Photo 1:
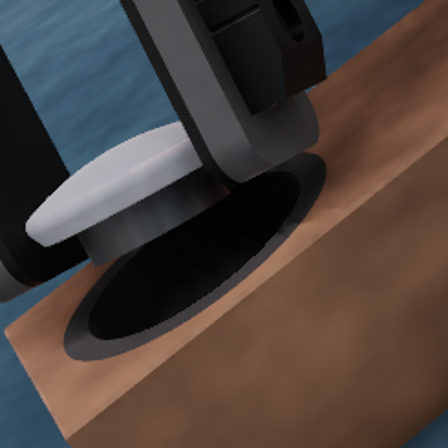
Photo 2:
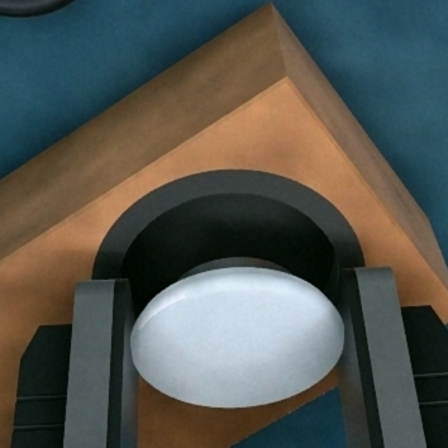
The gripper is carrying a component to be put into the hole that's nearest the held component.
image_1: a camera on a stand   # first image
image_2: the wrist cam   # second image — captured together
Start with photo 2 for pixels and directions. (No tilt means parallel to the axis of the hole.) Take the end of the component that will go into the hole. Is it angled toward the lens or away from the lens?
Toward the lens
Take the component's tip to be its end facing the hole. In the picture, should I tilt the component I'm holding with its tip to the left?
Yes
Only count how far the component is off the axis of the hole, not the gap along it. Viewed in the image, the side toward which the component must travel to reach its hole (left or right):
Left
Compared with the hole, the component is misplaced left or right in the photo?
Right
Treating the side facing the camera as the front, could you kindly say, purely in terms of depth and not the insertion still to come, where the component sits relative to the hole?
In front of it
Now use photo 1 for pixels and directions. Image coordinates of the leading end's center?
x=162, y=229
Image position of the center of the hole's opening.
x=193, y=253
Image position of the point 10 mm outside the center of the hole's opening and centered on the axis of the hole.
x=147, y=192
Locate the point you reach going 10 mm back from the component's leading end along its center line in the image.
x=123, y=158
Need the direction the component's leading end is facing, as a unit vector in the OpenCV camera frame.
[0.47, 0.88, 0.08]
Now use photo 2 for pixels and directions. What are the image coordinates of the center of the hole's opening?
x=230, y=287
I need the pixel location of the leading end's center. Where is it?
x=235, y=300
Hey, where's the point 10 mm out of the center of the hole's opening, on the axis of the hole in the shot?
x=233, y=330
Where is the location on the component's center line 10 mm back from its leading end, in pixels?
x=239, y=358
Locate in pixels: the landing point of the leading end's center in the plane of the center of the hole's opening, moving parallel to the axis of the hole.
x=233, y=278
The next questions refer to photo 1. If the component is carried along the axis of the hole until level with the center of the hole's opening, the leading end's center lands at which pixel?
x=186, y=261
